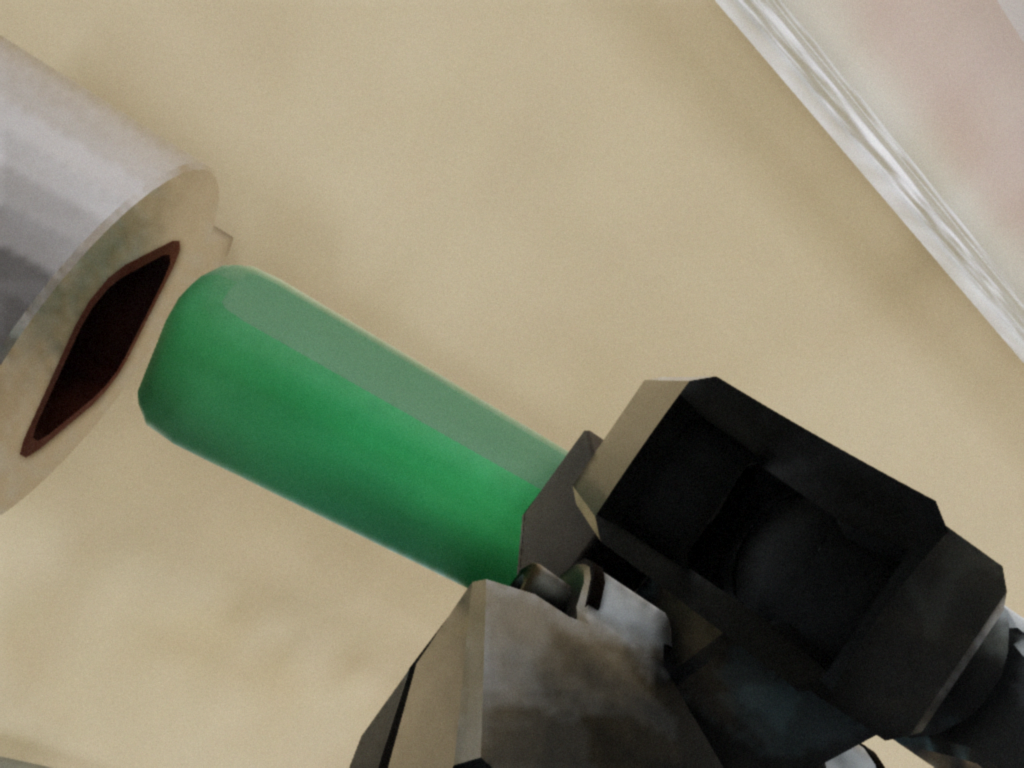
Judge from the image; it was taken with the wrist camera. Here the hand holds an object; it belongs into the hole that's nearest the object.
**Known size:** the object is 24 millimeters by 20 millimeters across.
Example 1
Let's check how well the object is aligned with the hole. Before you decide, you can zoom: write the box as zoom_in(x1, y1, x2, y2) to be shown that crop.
zoom_in(0, 0, 630, 630)
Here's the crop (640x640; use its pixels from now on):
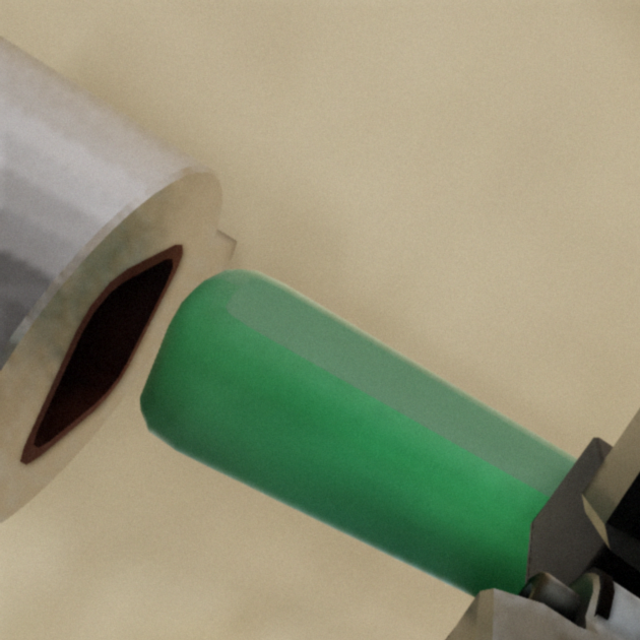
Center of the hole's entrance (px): (108, 349)
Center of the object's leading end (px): (172, 334)
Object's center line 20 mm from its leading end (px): (307, 407)
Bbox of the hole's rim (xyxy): [36, 259, 172, 446]
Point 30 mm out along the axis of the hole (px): (316, 457)
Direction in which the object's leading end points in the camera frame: [-0.82, -0.50, -0.28]
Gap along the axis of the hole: 5.3 mm
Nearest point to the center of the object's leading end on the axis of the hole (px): (148, 370)
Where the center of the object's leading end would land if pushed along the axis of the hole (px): (133, 313)
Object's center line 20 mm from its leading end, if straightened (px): (308, 407)
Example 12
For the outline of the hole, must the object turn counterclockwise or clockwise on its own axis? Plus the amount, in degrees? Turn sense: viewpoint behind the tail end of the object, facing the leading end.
14 degrees clockwise
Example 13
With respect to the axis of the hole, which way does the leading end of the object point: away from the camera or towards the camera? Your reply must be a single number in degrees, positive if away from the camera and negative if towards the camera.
1
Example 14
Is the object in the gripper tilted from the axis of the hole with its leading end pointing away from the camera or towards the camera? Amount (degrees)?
1 degree away
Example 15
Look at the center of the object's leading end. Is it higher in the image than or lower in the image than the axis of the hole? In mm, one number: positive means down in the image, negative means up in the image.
-5.6
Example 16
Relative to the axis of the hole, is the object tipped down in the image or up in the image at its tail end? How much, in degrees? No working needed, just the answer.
0 degrees
